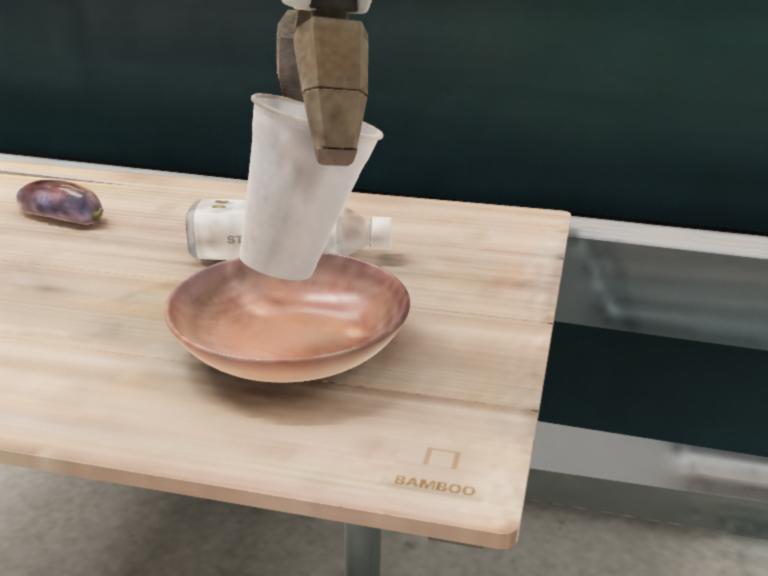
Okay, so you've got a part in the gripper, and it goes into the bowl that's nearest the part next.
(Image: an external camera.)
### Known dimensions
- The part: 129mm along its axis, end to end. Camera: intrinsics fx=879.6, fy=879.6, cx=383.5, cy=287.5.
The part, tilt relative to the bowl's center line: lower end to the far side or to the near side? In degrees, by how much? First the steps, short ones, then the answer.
If it were straight, the part would be seen about 66° from end-on
It's seen about 73° from end-on
Its tail end leans 73 - 66 = 7° to the far side, so its lower end points to the near side
Answer: near side, 7°
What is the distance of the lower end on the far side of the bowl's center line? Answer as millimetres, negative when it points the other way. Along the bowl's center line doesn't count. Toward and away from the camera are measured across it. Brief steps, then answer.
Lower end at (275, 265), bowl at (288, 298)
Gap along the axis ≈ 38.8 mm
Pushed straight in, it lands at (277, 307)
Its miss has a component of 8.6 px to the near side
Scale that way ≈ 0.53 px/mm
Offset = 8.6 / 0.53 = 16.2 mm
Answer: -16.2
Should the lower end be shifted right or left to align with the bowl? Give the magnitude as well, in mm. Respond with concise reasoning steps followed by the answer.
Lower end at (275, 265), bowl at (288, 298)
Gap along the axis ≈ 38.8 mm
Pushed straight in, it lands at (277, 307)
Its miss has a component of 11.0 px left
Scale that way ≈ 1.18 px/mm
Offset = 11.0 / 1.18 = 9.3 mm
Answer: right, 9.3 mm
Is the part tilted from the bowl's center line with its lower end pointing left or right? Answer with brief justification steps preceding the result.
Lower end at (275, 265)
50 mm back along its center line: (291, 208)
If it were straight, that would be at (273, 208)
The difference has a component of 18.7 px right
At about 1.26 px/mm, that's 18.7 / 1.26 = 14.8 mm
Its tail end leans asin(14.8 / 50) = 17° that way, so its lower end points left
Answer: left
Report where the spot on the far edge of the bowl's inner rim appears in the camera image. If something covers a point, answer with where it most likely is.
(285, 251)
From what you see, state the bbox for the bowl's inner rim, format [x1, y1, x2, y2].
[168, 251, 405, 358]
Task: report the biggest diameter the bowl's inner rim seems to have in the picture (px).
237 px
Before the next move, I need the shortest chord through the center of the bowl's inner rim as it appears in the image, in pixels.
106 px
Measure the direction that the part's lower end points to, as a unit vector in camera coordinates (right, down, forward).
[-0.29, 0.91, 0.29]
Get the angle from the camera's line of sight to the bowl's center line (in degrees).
63°
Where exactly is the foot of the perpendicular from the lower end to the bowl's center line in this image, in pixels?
(286, 257)
